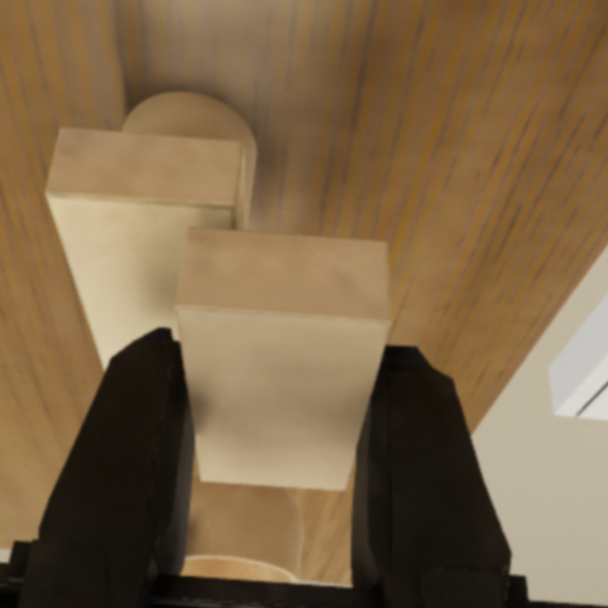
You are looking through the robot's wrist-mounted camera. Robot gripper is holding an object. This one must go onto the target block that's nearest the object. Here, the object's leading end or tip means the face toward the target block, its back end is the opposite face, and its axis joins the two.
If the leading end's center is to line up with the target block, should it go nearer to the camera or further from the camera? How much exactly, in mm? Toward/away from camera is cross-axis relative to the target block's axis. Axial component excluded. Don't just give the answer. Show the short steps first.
Leading end at (280, 347), target block at (160, 313)
Gap along the axis ≈ 6.6 mm
Pushed straight on, it lands at (283, 316)
Its miss has a component of 12.4 px nearer to the camera
Scale that way ≈ 3.03 px/mm
Offset = 12.4 / 3.03 = 4.1 mm
=> 4.1 mm further
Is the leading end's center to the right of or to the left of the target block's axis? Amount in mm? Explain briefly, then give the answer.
Leading end at (280, 347), target block at (160, 313)
Gap along the axis ≈ 6.6 mm
Pushed straight on, it lands at (283, 316)
Its miss has a component of 121.7 px to the right
Scale that way ≈ 5.4 px/mm
Offset = 121.7 / 5.4 = 22.5 mm
=> 22.5 mm right
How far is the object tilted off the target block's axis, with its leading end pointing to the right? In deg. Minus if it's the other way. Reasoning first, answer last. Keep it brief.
Leading end at (280, 347)
10 mm back along its center line: (277, 395)
If it were straight, that would be at (276, 396)
The difference has a component of 0.8 px to the right
At about 5.77 px/mm, that's 0.8 / 5.77 = 0.1 mm
Its back end leans asin(0.1 / 10) = 1° that way, so its leading end points to the left
=> -1
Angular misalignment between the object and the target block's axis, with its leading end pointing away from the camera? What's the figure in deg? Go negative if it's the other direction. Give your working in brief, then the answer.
Leading end at (280, 347)
10 mm back along its center line: (277, 395)
If it were straight, that would be at (276, 396)
The difference has a component of 0.5 px nearer to the camera
At about 2.79 px/mm, that's 0.5 / 2.79 = 0.2 mm
Its back end leans asin(0.2 / 10) = 1° that way, so its leading end points further from the camera
=> 1
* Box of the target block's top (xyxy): [37, 191, 246, 396]
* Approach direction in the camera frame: [0.09, -0.87, 0.48]
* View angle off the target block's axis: 57°
